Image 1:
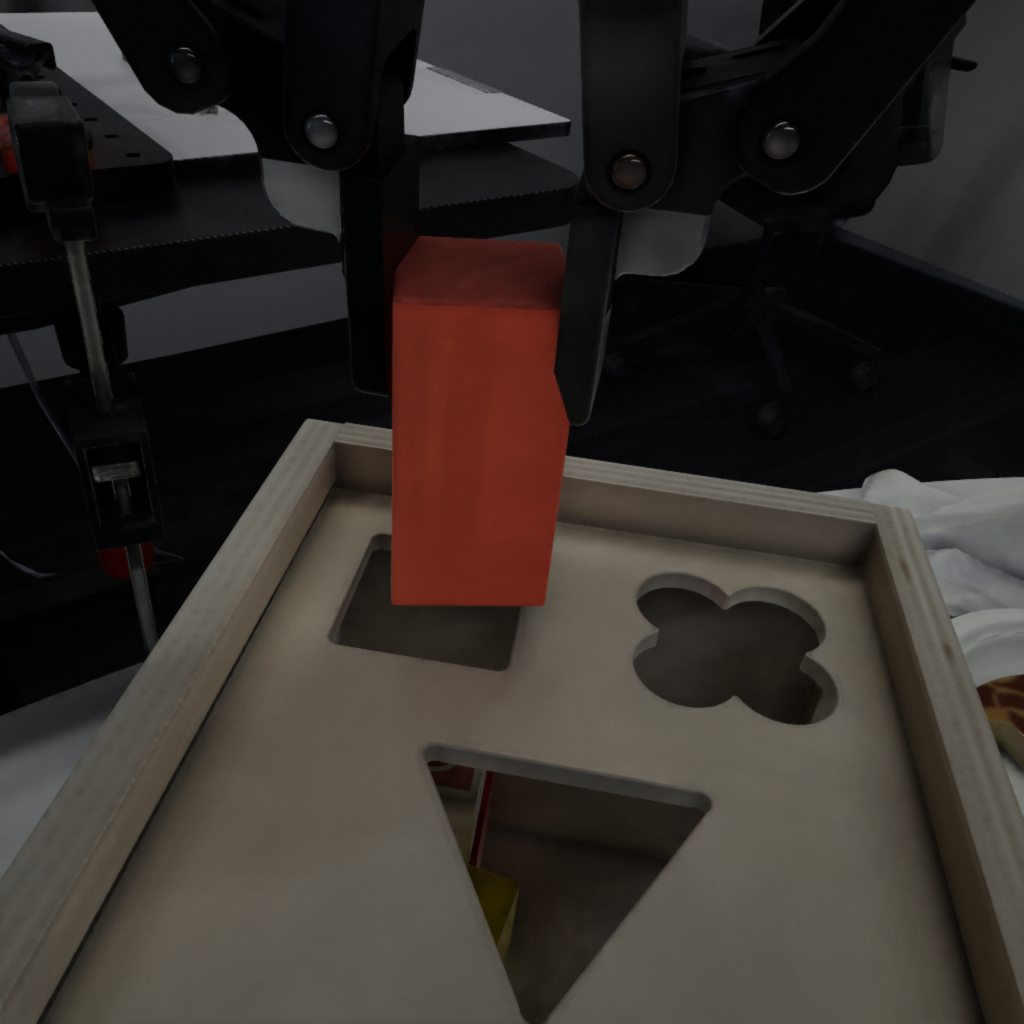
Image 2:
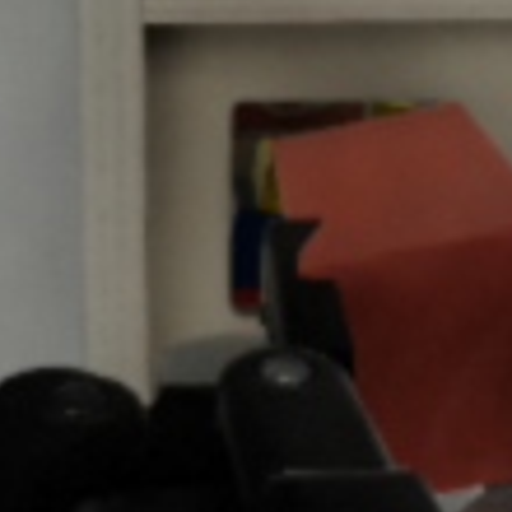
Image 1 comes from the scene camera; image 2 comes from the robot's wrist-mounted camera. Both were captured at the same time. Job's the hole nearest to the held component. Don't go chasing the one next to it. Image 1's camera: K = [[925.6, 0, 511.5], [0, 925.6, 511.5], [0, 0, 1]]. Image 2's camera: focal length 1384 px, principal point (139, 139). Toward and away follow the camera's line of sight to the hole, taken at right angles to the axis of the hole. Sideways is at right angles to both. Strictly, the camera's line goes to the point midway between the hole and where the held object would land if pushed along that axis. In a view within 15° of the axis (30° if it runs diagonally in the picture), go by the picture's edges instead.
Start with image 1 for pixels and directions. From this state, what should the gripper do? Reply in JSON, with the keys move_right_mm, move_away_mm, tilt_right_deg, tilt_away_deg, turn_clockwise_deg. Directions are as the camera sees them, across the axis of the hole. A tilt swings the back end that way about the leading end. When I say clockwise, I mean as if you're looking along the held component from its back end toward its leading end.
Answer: {"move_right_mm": -5.5, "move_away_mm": -1.7, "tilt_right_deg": 1, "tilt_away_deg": 0, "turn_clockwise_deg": 13}
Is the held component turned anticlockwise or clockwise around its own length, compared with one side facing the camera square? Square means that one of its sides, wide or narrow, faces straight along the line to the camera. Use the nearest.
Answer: Anticlockwise
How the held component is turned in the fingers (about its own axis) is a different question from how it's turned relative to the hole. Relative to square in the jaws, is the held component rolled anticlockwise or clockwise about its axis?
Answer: Anticlockwise
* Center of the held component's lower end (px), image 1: (465, 559)
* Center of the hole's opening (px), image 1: (435, 597)
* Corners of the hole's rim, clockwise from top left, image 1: (373, 532), (531, 558), (507, 672), (325, 641)
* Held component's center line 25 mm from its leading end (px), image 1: (471, 453)
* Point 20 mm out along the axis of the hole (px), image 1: (439, 517)
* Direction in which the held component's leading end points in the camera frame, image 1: [-0.07, 0.81, 0.58]
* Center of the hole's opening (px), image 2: (341, 210)
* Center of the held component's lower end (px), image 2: (382, 210)
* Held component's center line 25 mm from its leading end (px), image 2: (406, 264)
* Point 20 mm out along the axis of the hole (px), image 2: (356, 249)
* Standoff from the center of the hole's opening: 8.7 mm
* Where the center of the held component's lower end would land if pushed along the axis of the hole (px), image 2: (374, 194)
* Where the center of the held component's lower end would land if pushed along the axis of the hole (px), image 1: (462, 593)
